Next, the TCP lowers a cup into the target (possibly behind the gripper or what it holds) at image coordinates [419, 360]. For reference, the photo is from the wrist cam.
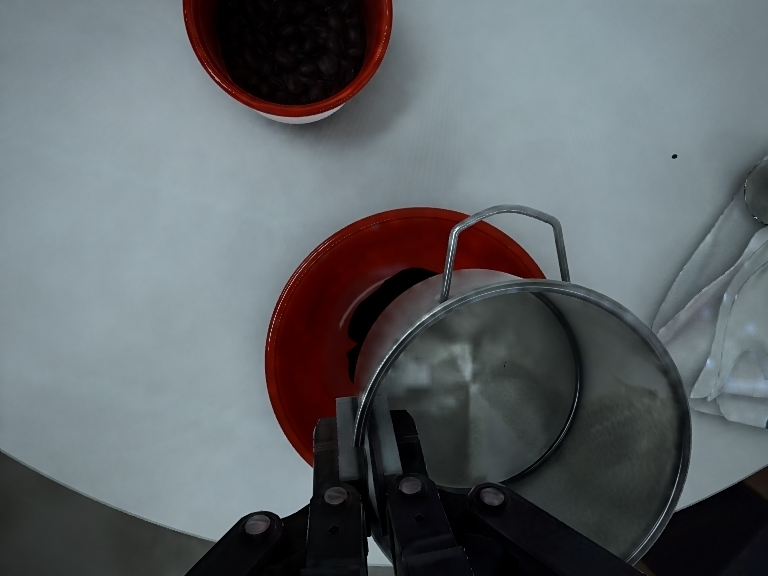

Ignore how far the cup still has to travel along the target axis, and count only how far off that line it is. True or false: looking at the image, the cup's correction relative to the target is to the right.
False

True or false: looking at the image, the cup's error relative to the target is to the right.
True

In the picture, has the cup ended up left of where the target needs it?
No

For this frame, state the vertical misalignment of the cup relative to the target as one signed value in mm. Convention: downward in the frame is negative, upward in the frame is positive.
+13.8 mm

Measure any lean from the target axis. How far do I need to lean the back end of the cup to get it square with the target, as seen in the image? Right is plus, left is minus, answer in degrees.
2°
